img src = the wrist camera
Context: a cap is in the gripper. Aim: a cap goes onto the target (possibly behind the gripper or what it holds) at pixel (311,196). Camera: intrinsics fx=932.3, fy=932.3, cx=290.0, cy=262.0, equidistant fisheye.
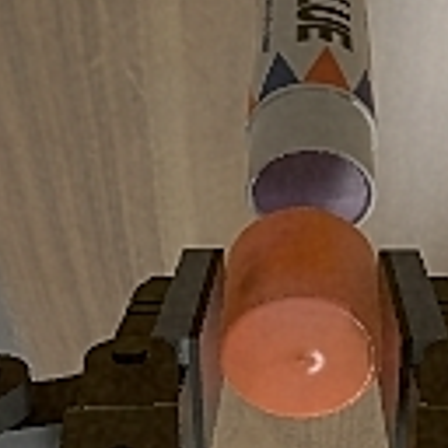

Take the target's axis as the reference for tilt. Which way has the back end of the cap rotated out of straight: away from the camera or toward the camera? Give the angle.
Toward the camera, 13.5°

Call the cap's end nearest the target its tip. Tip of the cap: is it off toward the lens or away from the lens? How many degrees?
Away from the lens, 13.5°

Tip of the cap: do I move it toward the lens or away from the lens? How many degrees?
Toward the lens, 13.5°

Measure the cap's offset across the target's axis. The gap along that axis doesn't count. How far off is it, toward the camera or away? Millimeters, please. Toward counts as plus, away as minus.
-3 mm

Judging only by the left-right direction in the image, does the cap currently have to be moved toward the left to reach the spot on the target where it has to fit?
No

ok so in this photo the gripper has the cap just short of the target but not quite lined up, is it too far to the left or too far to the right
too far to the left

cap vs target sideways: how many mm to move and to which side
2 mm, right
